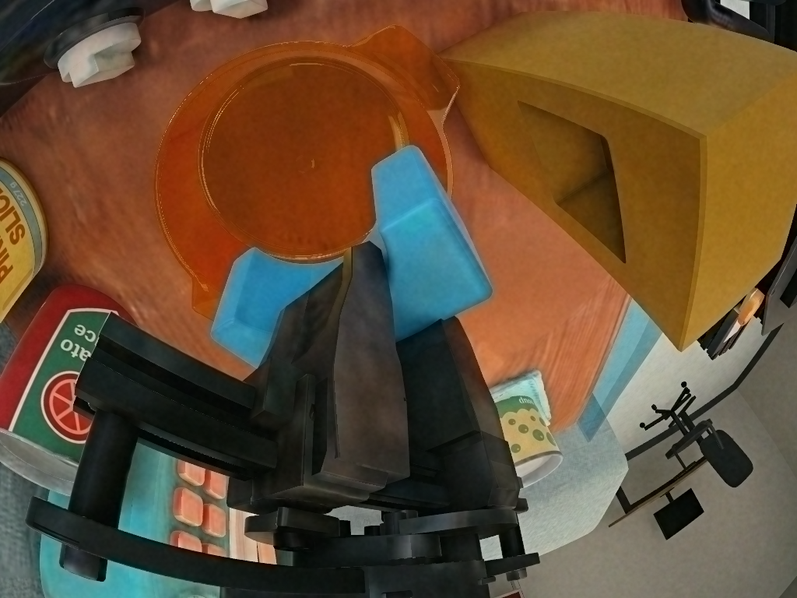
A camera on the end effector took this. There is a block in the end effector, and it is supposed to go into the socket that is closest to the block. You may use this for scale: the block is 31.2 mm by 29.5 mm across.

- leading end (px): (456, 215)
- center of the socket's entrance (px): (574, 178)
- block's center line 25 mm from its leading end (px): (366, 263)
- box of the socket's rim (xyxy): [515, 99, 626, 265]
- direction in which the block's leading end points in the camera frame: [0.85, -0.43, -0.30]
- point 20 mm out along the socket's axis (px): (503, 222)
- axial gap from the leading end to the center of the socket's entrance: 28 mm
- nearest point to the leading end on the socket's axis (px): (474, 241)
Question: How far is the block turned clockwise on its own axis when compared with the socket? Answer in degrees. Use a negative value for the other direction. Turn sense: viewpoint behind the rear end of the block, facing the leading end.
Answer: 0.4
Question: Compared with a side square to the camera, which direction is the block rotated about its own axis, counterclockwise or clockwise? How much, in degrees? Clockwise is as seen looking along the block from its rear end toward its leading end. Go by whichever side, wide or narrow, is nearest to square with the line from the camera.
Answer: clockwise, 34.7 degrees
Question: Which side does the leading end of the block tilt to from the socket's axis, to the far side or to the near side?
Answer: near side
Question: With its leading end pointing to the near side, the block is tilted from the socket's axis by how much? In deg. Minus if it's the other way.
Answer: 6.3
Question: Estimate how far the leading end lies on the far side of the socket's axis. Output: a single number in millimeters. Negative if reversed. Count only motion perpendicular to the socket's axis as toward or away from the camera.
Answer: 6
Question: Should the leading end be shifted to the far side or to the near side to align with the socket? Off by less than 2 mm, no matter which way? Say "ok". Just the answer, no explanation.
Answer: near side
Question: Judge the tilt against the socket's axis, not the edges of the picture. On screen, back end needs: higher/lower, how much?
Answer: Lower, 5.0°
